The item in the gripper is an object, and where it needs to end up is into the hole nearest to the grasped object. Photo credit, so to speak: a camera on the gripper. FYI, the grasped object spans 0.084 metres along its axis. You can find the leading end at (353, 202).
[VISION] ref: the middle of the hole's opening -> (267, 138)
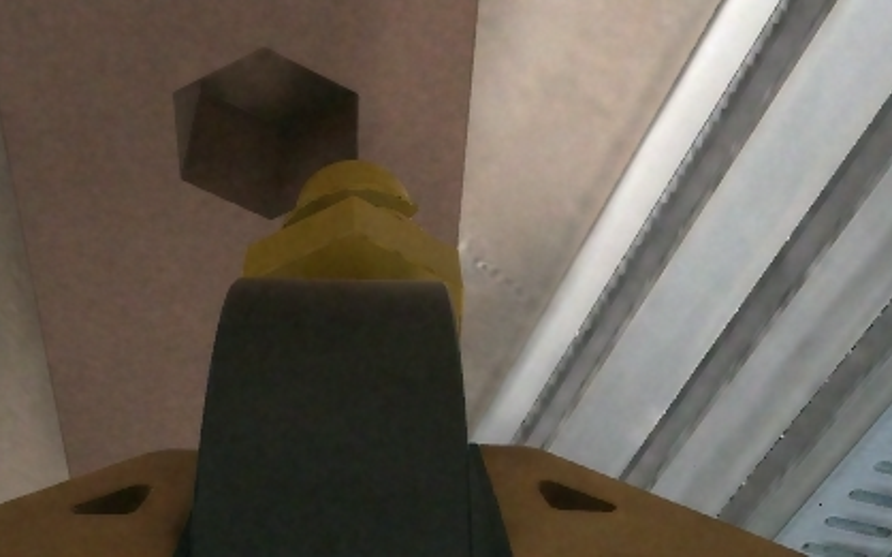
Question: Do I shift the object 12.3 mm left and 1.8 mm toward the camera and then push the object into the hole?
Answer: Not yet. Tilt the object's rear end 6° away from the camera, pivoting on its leading end. Then make that move, and push it straight in.
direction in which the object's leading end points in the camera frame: [-0.01, -0.45, 0.89]
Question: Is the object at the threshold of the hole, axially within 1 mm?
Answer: no
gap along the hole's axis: 11.8 mm
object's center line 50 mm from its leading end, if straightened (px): (355, 521)
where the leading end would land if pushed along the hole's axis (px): (353, 152)
